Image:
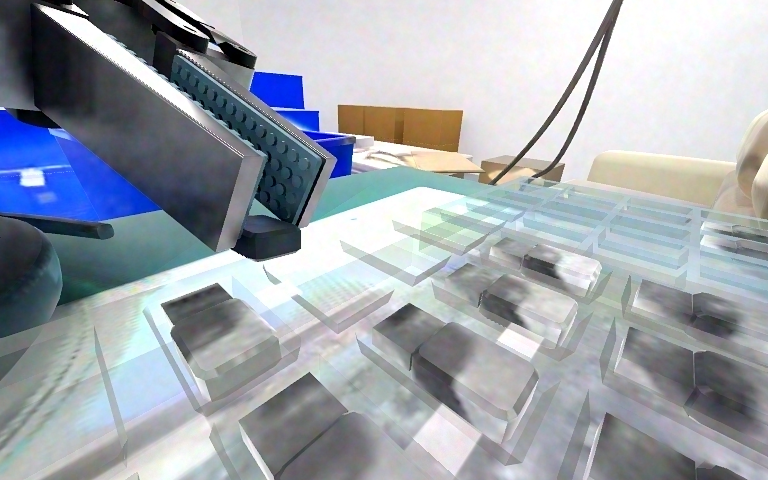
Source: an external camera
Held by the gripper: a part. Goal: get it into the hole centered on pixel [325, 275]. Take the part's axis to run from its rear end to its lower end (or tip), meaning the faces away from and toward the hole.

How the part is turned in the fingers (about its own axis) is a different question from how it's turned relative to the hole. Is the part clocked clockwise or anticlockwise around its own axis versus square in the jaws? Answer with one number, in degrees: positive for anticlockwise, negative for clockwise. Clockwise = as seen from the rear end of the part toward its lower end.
-11

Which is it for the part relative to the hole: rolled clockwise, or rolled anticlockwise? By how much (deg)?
5 degrees anticlockwise

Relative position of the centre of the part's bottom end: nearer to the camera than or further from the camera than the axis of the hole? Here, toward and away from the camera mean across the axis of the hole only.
Further

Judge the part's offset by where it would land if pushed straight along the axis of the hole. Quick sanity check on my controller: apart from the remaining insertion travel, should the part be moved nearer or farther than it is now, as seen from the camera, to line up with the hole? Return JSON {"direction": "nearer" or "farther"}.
{"direction": "nearer"}

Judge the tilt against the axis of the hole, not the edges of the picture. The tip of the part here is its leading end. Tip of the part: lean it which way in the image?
Right

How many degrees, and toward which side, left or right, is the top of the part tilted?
5 degrees, right

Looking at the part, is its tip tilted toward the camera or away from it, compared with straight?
toward

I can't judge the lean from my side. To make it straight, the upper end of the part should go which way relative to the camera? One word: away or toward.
toward

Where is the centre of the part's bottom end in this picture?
(250, 244)

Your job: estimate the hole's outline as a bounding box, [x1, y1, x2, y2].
[259, 244, 397, 323]

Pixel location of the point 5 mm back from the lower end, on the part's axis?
(249, 227)

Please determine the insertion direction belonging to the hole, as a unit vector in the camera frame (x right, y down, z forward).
[-0.03, 0.91, 0.42]

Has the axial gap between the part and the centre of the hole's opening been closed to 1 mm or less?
No

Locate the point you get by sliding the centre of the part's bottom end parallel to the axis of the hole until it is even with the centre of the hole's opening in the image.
(253, 261)
